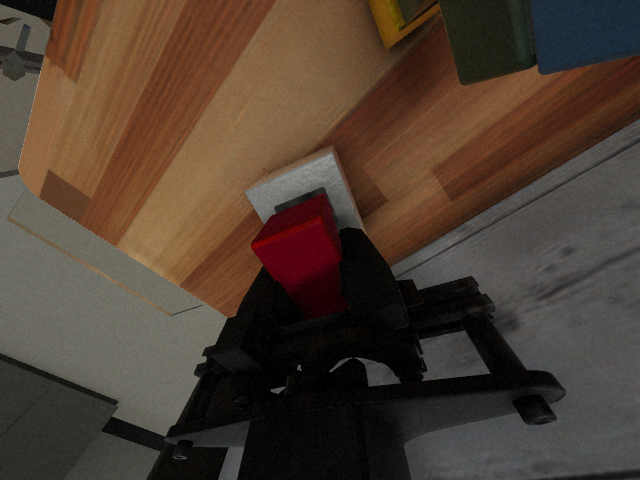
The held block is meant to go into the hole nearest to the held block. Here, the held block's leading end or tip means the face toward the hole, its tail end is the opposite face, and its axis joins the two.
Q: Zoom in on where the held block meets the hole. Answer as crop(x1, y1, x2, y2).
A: crop(180, 130, 400, 350)
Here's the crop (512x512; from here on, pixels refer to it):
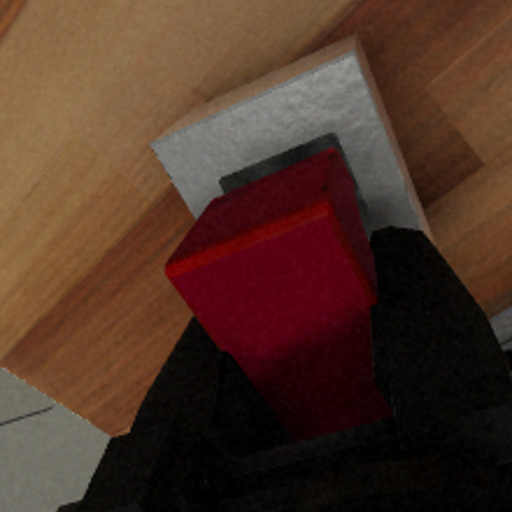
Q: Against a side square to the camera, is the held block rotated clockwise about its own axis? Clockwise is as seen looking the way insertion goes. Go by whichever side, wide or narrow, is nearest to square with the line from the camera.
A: no
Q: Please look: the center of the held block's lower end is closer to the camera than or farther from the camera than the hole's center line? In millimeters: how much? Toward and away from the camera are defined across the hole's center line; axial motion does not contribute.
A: closer, 2.6 mm
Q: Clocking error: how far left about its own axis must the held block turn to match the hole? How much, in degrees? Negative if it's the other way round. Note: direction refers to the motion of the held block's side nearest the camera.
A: -1
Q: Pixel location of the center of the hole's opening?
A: [325, 259]
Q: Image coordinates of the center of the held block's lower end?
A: [330, 281]
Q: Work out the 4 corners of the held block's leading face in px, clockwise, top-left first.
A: [210, 198], [336, 143], [433, 353], [326, 384]
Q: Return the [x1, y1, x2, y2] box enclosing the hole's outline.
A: [216, 130, 419, 357]
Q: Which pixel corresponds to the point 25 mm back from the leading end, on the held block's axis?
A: [323, 355]
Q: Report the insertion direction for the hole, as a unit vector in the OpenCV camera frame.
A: [0.07, -0.50, 0.86]
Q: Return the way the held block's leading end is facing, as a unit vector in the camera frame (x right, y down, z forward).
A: [0.06, -0.50, 0.86]
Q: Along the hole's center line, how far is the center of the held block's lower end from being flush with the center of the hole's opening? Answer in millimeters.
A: 14.1 mm
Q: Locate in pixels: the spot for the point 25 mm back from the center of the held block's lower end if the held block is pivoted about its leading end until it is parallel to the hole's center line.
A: [322, 354]
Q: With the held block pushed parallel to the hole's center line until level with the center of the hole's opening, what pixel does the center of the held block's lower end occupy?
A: [333, 252]
